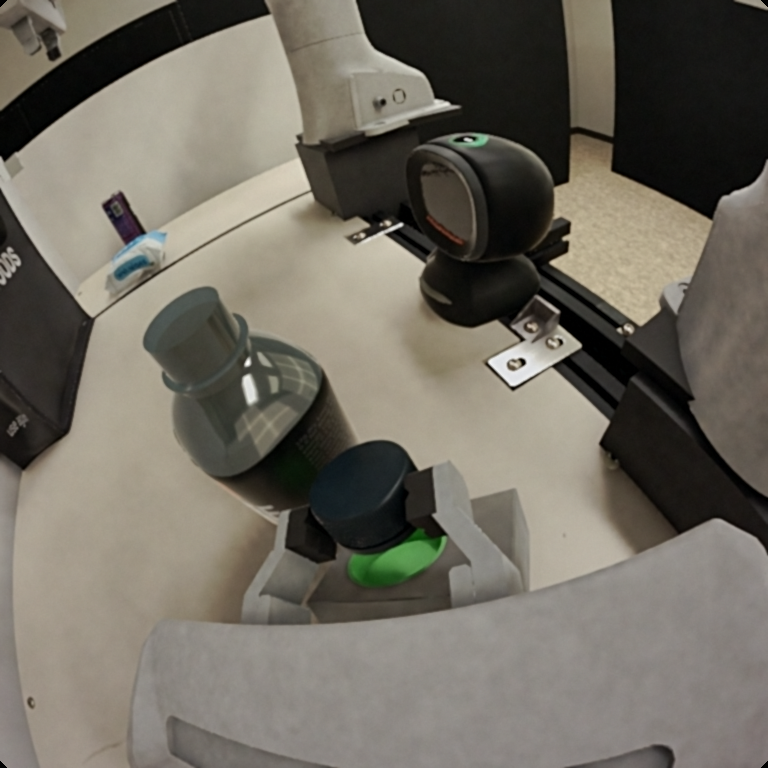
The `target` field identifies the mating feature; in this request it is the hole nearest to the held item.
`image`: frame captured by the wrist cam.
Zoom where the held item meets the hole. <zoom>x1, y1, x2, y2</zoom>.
<zoom>270, 380, 530, 640</zoom>
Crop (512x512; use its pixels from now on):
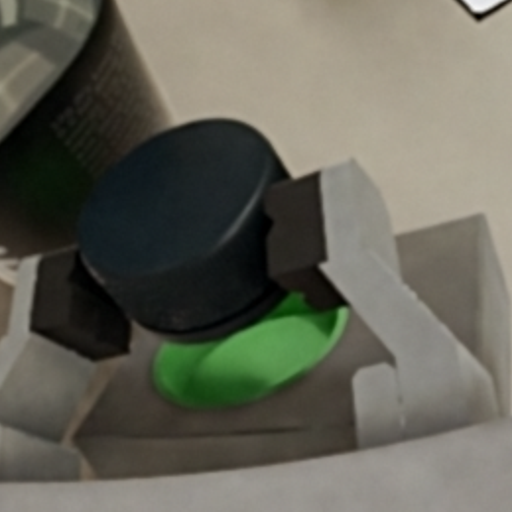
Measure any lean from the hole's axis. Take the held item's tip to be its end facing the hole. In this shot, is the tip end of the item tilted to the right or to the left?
It's tilted to the right.
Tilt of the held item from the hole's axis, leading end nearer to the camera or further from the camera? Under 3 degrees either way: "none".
further
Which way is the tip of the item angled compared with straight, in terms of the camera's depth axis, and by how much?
Away from the camera, 15.9°
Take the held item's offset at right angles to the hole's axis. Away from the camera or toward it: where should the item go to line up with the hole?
Away from it
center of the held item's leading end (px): (217, 257)
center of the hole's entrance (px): (247, 336)
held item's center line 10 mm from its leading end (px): (192, 223)
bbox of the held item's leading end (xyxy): [126, 181, 316, 345]
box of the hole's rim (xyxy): [160, 279, 338, 401]
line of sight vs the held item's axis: 49.1 degrees
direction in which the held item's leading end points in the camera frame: [0.43, 0.80, 0.41]
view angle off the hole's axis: 58.1 degrees
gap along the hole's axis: 30 mm
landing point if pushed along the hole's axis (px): (276, 375)
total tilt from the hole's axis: 17.4 degrees
